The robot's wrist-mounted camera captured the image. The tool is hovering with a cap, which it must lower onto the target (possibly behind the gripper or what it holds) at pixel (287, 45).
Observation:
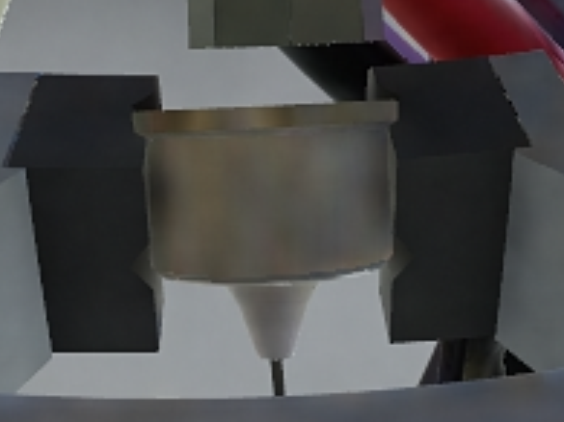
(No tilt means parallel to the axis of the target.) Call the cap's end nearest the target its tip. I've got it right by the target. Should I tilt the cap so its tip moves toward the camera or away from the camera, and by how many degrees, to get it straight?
Tip toward the camera, 4°
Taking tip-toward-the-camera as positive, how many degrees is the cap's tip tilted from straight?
-4 degrees
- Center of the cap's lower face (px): x=264, y=109
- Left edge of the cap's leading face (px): x=133, y=113
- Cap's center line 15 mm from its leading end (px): x=273, y=303
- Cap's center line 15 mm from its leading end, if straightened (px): x=272, y=300
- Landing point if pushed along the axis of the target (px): x=262, y=47
